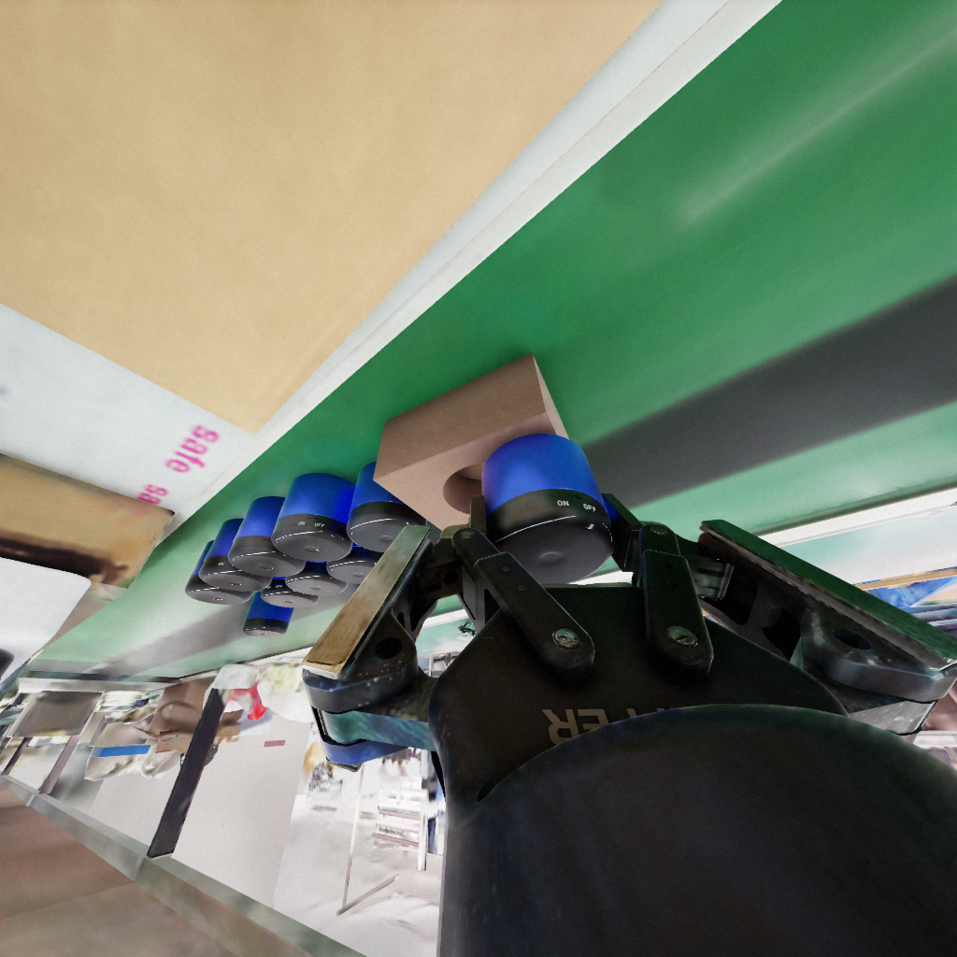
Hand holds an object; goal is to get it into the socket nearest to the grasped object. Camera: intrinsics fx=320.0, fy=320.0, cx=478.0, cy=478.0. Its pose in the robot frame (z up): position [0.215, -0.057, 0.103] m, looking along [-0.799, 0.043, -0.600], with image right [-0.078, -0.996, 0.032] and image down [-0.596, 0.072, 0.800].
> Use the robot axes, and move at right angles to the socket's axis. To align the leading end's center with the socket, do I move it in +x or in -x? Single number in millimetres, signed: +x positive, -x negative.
-21.9

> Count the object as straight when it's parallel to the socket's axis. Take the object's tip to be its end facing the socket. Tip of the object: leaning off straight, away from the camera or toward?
Away

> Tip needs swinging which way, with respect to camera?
Toward the camera.

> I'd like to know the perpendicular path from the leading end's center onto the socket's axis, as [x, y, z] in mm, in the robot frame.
[-21.9, 25.4, 0.0]

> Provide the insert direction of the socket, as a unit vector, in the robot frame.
[0.00, 0.00, -1.00]

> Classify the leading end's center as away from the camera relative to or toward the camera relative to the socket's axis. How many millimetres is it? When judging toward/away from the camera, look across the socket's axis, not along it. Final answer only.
Toward, 20.1 mm

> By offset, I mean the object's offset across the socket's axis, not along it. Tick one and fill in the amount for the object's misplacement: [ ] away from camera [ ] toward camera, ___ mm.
Toward camera, 20.1 mm

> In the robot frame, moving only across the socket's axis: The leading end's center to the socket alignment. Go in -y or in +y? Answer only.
+y
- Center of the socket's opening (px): (490, 492)
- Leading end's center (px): (534, 475)
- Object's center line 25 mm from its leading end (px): (540, 509)
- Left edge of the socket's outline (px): (443, 497)
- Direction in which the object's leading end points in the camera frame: [-0.01, -0.69, 0.72]
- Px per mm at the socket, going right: 1.6
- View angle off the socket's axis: 56°
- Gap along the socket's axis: 5.6 mm
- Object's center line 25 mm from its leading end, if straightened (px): (540, 514)
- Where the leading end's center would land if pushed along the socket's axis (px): (532, 467)
